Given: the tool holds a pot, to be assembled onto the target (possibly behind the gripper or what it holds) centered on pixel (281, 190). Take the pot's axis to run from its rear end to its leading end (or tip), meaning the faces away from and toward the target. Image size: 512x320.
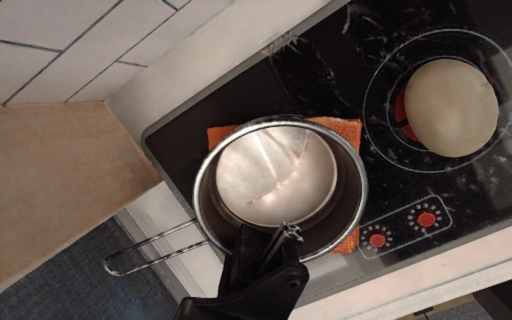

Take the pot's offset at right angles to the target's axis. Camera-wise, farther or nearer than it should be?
Nearer

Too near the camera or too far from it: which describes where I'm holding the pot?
Too near the camera.

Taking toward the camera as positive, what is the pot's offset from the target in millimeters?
14.4 mm

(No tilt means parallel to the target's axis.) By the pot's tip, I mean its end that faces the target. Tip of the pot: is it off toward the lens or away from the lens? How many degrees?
Toward the lens, 9°

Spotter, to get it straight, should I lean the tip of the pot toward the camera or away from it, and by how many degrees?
Away from the camera, 9°

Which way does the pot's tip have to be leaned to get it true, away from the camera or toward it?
Away

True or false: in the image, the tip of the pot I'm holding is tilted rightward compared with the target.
False

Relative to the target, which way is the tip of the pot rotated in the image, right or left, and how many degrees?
Left, 10 degrees

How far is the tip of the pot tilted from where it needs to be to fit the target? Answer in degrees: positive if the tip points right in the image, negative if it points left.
-10°

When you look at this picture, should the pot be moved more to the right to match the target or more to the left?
right
